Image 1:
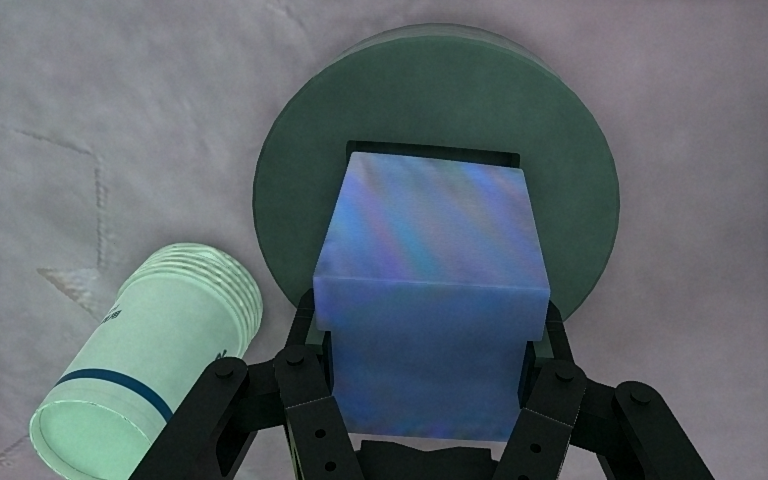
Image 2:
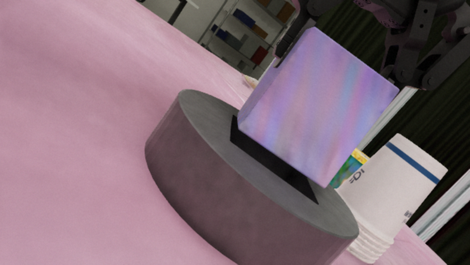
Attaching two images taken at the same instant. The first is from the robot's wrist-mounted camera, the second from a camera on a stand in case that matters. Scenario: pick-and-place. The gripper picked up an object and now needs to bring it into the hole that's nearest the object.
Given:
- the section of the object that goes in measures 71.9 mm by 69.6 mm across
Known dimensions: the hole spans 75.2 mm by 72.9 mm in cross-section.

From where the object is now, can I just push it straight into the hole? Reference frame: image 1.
No. Tilt the object's rear end 5° toward the camera, pivoting on its leading end. Roll it 2° counterclockwise, as seen from its rear end. Then slide it straight in.
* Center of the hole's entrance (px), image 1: (429, 227)
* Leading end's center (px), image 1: (430, 234)
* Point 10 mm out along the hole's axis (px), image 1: (428, 238)
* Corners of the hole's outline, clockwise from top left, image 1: (346, 140), (526, 149), (503, 305), (348, 293)
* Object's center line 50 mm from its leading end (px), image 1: (430, 311)
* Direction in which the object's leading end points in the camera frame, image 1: [0.08, -0.54, 0.84]
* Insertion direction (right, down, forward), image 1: [0.10, -0.46, 0.88]
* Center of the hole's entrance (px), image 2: (270, 154)
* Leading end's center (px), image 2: (275, 146)
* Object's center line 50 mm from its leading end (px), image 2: (316, 89)
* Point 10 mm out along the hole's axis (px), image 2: (279, 143)
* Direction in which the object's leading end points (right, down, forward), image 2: [-0.57, 0.81, 0.15]
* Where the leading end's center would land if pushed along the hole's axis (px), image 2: (269, 153)
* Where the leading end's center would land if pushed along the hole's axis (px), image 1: (431, 228)
